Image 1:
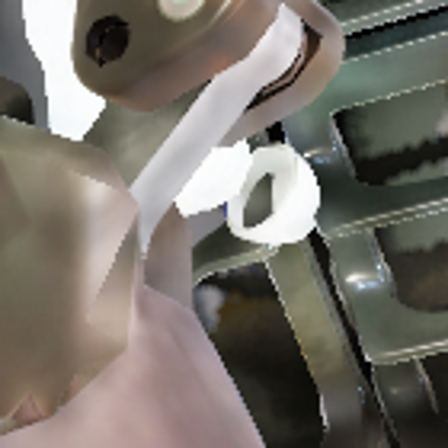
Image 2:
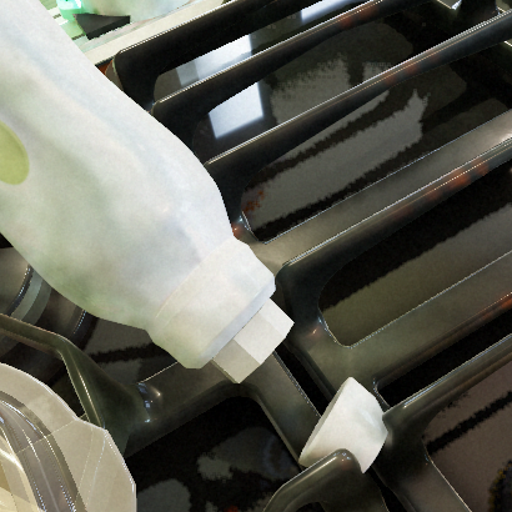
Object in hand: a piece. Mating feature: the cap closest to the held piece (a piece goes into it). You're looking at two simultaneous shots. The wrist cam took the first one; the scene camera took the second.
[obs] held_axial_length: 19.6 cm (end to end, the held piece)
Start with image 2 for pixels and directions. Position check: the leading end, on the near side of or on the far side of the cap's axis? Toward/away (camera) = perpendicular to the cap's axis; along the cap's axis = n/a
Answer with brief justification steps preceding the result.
Image 2: leading end at (263, 353), cap at (323, 418)
Image 1: leading end at (213, 164), cap at (258, 187)
Let g be the gap along the axis, d the offset away from image 2's camera, and s the offset downward in image 2
s ≈ -7.7 mm
In image 2 it looks 25.5 mm out along the axis: 1.0 g + 0.06 d = 25.5
In image 1 it looks 1.3 mm across the axis (down is positive): -0.72 d + 0.69 s = 1.3
Solving: g = 26.1 mm, d = -9.2 mm
Answer: Near side
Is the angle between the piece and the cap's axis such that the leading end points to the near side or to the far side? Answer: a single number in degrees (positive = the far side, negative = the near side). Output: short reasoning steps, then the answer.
If it were straight, the piece would be seen about 97° from end-on
It's seen about 83° from end-on
Its back end leans 97 - 83 = 14° to the near side, so its leading end points to the far side
Answer: +14
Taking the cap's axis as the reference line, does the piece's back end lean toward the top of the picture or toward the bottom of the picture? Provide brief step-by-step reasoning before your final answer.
Leading end at (263, 353)
50 mm back along its center line: (135, 231)
If it were straight, that would be at (126, 269)
The difference has a component of 34.3 px toward the top of the picture
At about 3.38 px/mm, that's 34.3 / 3.38 = 10.1 mm
Its back end leans asin(10.1 / 50) = 12° that way, so its leading end points toward the bottom of the picture
Answer: Up
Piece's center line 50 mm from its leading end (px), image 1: (104, 106)
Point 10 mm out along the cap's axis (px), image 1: (236, 173)
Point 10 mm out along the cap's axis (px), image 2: (296, 402)
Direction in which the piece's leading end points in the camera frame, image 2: [0.71, 0.68, 0.19]
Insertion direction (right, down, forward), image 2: [0.85, 0.52, -0.06]
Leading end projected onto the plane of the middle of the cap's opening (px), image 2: (337, 398)
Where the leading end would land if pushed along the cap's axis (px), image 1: (276, 203)
